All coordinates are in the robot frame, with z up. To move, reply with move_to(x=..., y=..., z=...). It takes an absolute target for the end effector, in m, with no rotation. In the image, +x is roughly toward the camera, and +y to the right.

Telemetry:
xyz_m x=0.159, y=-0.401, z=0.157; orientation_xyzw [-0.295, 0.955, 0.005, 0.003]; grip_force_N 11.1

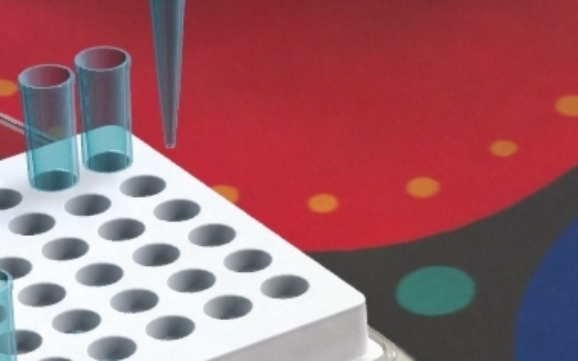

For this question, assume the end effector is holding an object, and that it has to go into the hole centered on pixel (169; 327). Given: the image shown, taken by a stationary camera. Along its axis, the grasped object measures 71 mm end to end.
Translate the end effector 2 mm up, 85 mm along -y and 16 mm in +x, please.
move_to(x=0.175, y=-0.486, z=0.159)
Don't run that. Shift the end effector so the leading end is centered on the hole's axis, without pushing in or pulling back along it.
move_to(x=0.162, y=-0.403, z=0.157)
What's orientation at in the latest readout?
[-0.295, 0.955, 0.005, 0.003]
